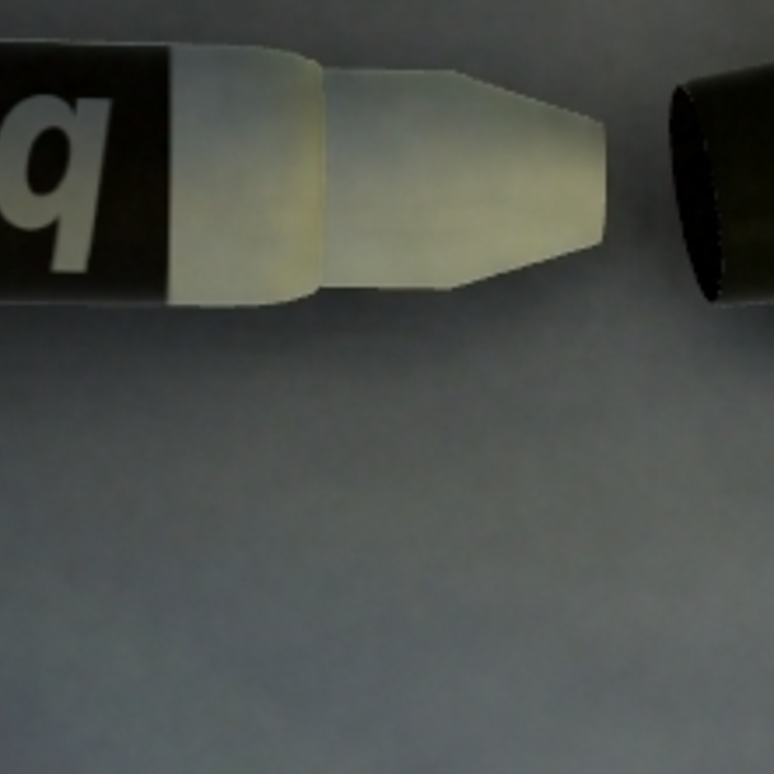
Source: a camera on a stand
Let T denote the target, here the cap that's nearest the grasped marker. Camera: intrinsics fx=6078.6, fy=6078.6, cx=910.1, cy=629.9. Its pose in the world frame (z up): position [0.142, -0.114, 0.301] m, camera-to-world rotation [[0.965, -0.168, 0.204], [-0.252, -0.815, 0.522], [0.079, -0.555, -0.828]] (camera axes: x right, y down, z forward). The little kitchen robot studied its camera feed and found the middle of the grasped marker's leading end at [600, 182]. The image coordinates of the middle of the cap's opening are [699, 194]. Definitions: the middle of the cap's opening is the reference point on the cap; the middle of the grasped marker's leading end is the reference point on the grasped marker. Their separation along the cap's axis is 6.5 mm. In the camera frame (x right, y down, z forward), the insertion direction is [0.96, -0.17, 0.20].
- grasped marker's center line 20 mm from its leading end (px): [298, 177]
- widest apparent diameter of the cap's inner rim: 219 px
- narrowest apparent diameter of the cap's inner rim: 39 px
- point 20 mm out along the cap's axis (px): [405, 240]
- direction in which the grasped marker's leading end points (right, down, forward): [0.99, 0.01, 0.14]
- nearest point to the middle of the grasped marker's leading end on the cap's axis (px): [603, 209]
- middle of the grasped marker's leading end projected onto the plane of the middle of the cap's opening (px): [696, 167]
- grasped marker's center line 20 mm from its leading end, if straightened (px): [304, 229]
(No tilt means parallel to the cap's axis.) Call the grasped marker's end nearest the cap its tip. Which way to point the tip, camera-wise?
Away from the camera.
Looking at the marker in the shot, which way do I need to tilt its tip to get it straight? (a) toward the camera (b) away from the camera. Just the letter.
b
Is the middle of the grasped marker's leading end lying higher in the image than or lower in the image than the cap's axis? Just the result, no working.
higher
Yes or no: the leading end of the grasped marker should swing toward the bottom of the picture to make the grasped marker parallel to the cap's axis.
no
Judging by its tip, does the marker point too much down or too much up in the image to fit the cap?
down
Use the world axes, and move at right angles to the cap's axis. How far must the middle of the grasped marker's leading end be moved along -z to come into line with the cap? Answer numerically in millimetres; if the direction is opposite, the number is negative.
1.6
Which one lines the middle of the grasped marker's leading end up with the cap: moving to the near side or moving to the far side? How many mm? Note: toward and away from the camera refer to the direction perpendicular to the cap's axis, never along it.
far side, 0.6 mm
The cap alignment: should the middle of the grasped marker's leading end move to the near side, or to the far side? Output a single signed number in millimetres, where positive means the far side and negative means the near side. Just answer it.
0.6
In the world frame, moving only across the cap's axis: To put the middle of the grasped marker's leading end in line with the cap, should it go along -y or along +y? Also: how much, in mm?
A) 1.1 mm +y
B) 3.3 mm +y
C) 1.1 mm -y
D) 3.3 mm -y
C
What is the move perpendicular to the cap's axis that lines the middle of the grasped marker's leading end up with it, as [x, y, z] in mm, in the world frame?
[0.0, -1.1, -1.6]
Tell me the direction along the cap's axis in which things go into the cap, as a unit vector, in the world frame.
[1.00, 0.00, 0.00]
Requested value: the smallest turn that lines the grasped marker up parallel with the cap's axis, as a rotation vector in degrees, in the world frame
[0, -2, 11]
